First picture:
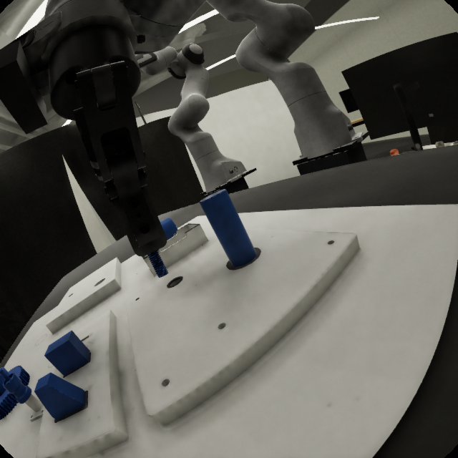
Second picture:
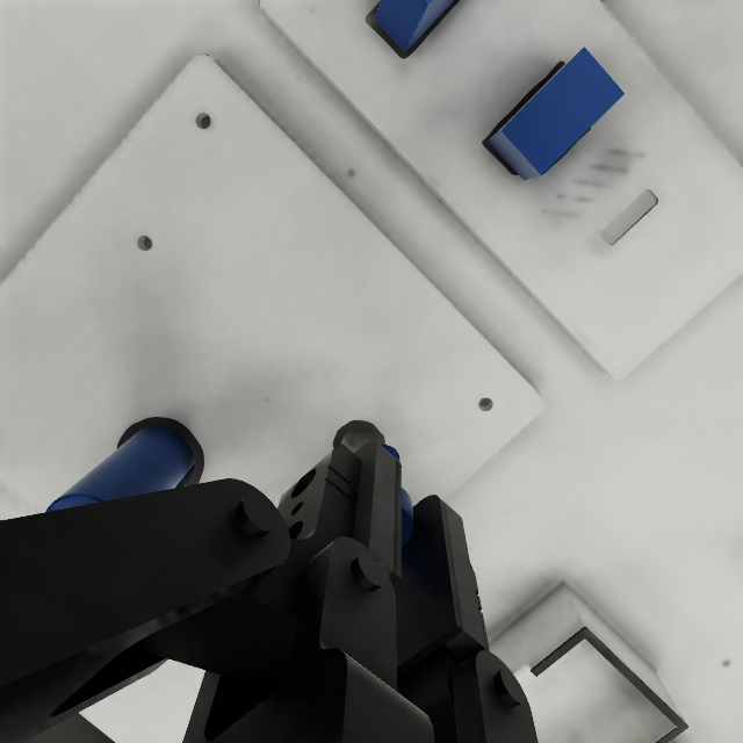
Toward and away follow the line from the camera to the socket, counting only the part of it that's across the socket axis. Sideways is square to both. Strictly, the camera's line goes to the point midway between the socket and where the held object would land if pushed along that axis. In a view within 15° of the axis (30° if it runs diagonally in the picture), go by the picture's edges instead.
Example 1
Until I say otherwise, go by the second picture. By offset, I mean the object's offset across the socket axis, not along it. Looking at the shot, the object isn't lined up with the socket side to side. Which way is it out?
Right

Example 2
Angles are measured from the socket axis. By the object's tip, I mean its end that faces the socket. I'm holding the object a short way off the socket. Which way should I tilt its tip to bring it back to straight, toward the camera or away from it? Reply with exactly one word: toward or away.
away

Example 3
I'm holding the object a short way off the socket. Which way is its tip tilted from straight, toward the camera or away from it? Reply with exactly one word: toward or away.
toward
